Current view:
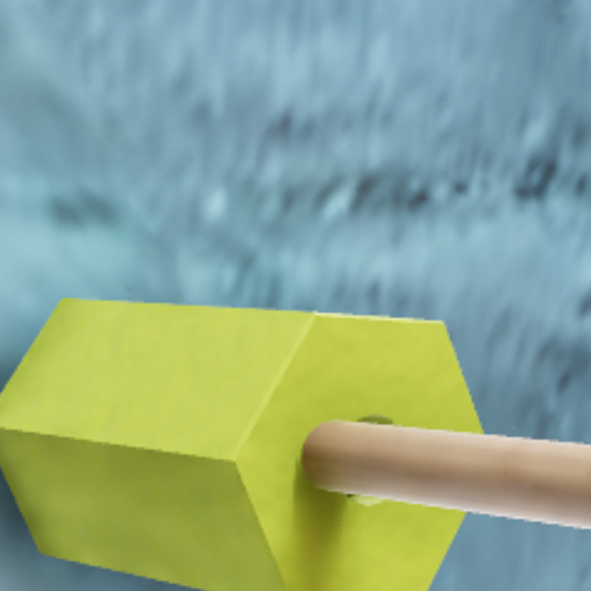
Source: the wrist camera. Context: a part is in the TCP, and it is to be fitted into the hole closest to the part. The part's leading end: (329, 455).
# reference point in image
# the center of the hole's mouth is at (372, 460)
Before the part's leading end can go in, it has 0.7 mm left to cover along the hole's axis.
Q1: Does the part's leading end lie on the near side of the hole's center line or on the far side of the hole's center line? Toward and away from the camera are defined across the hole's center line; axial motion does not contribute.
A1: near side

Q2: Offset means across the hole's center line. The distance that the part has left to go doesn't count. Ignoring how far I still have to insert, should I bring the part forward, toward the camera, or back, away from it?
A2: I should bring it back.

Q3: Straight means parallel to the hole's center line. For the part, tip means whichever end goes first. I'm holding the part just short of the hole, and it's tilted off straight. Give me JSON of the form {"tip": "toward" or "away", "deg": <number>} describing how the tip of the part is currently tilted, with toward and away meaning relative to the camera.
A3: {"tip": "away", "deg": 9}
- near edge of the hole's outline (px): (335, 455)
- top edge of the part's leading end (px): (334, 420)
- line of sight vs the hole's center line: 39°
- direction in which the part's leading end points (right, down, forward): [-0.67, 0.02, 0.74]
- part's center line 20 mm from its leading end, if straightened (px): (463, 473)
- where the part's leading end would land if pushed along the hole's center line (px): (324, 454)
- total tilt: 9°
